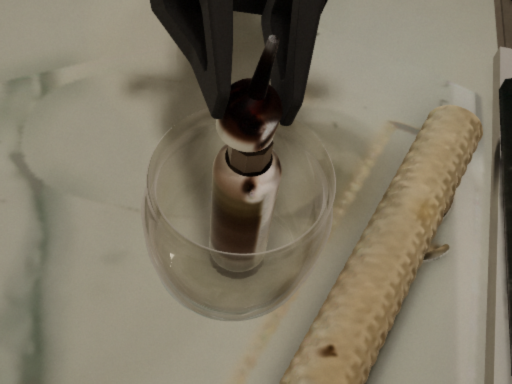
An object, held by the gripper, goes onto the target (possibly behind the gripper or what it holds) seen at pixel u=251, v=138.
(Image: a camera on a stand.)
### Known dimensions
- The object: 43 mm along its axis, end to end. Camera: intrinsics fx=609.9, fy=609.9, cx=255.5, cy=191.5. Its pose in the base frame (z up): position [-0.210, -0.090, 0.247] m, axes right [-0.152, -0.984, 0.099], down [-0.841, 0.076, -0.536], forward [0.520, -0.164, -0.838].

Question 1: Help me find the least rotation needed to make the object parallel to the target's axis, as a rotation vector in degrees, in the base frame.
[-7, 0, 0]
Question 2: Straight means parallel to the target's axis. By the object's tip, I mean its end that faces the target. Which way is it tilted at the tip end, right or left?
left
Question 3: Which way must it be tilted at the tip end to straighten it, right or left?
right
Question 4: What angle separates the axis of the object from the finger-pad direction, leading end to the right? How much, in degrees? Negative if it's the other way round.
0
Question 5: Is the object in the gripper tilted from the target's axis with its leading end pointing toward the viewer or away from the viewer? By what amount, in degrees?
2° toward
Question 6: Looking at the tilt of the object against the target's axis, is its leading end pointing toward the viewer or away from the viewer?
toward
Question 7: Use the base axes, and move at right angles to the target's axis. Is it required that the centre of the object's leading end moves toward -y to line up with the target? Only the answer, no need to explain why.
yes
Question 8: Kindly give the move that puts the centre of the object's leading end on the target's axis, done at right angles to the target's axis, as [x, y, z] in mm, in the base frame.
[-0.4, -2.8, 0.0]
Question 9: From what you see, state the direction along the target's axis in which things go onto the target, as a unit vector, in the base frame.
[0.00, 0.00, -1.00]
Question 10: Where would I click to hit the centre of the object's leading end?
(244, 130)
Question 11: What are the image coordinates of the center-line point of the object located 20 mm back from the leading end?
(257, 91)
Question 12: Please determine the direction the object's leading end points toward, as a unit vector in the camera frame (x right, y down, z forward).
[-0.22, 0.54, 0.81]
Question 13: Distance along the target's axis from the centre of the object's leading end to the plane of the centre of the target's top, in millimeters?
4.4 mm
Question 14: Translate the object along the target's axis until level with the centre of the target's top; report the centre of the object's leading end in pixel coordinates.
(243, 138)
